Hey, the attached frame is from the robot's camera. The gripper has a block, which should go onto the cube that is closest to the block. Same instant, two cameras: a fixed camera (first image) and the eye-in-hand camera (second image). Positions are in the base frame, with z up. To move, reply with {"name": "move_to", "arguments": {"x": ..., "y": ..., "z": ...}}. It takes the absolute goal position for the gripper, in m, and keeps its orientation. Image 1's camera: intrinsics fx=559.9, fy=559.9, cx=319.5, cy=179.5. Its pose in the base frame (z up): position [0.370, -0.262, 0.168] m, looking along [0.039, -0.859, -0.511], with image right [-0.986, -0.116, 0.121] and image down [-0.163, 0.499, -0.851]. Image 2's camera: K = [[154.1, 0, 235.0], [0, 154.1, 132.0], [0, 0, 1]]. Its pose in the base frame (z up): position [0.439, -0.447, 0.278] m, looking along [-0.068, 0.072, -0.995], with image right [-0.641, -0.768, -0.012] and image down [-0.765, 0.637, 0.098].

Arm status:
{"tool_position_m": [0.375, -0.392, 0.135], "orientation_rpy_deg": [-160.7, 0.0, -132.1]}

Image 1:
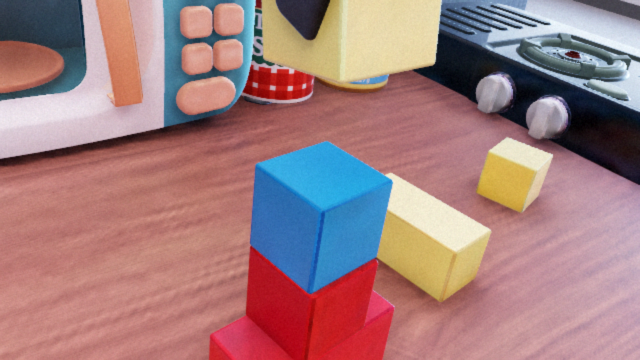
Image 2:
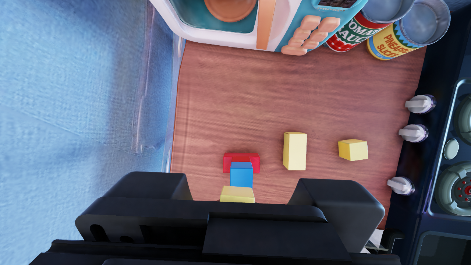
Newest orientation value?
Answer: [-160.7, 0.0, -132.1]
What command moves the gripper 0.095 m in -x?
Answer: {"name": "move_to", "arguments": {"x": 0.280, "y": -0.392, "z": 0.135}}
